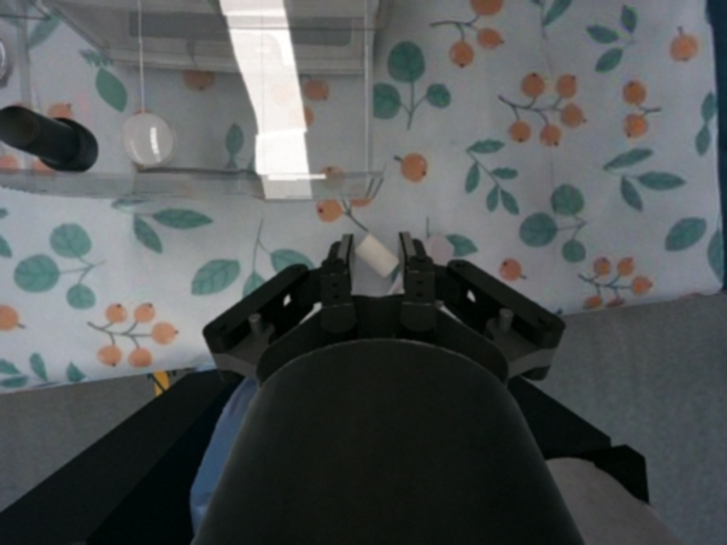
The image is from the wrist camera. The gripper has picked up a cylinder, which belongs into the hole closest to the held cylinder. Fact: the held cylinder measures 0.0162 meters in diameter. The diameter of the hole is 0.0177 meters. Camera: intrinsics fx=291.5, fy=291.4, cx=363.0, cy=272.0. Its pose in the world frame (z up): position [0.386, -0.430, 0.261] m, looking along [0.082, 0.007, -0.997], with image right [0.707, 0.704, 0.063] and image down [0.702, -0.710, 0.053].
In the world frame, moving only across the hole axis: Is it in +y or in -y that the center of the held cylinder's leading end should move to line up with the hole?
-y
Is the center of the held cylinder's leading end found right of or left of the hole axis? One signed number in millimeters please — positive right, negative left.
4.0
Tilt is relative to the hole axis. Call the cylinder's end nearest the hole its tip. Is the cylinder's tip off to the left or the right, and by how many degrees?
The right, 3°
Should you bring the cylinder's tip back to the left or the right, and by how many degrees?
The left, 3°
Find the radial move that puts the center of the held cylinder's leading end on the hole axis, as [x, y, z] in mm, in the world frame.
[0.0, -4.4, 5.4]
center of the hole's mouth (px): (400, 286)
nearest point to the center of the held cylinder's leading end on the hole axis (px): (388, 274)
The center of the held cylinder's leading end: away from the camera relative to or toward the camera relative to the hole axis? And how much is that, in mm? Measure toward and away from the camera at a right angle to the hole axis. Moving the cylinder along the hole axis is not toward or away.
Can't tell exactly from this view: somewhere between 8.0 mm toward and 11.0 mm away. I'd look again from closer, or from another side.
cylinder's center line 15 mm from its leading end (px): (375, 254)
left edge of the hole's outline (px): (391, 295)
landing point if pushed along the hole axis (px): (403, 281)
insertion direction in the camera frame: [0.71, 0.70, 0.08]
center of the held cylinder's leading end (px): (391, 268)
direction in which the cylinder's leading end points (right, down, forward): [0.75, 0.66, 0.10]
